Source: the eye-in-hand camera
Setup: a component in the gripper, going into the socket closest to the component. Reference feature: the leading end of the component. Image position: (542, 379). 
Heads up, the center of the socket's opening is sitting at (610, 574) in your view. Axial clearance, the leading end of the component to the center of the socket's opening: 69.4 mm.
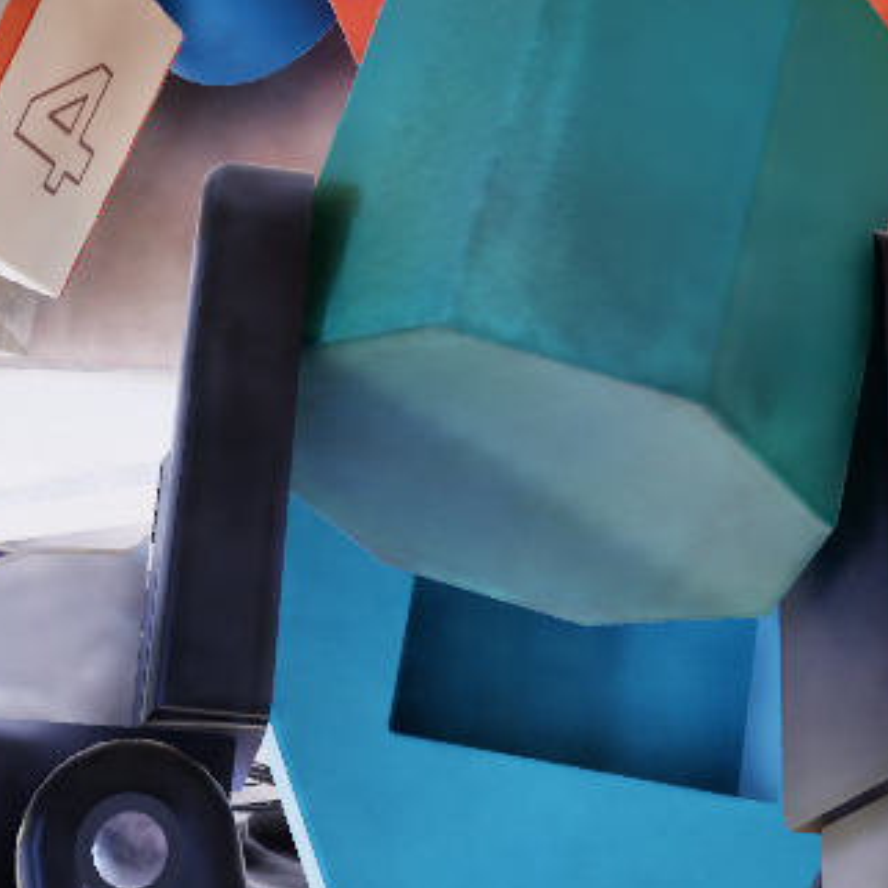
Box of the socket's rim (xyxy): [386, 357, 819, 805]
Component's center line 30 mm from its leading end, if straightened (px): (599, 251)
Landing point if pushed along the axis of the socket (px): (464, 554)
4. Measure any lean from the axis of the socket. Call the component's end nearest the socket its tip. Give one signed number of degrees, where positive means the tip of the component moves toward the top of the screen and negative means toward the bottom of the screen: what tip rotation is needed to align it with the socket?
10.3
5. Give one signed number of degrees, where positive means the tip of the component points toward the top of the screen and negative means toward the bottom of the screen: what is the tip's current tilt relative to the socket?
-10.3
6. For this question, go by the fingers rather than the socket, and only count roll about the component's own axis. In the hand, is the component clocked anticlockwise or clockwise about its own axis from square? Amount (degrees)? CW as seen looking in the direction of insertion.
Clockwise, 13.8 degrees
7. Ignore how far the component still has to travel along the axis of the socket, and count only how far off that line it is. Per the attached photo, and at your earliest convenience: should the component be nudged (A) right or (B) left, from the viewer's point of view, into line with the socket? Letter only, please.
A
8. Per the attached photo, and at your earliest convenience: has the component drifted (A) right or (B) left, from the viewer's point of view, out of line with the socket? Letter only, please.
B
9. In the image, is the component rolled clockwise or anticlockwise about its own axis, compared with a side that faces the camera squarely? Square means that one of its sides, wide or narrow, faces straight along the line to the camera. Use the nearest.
Anticlockwise
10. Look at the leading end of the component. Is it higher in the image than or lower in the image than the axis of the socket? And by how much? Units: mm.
Higher, 2 mm
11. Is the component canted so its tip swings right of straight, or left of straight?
Left
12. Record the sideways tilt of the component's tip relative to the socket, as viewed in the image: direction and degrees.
Left, 2.6°
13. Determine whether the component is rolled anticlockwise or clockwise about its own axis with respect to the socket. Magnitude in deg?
Clockwise, 6.5 degrees
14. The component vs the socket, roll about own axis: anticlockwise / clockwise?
Clockwise
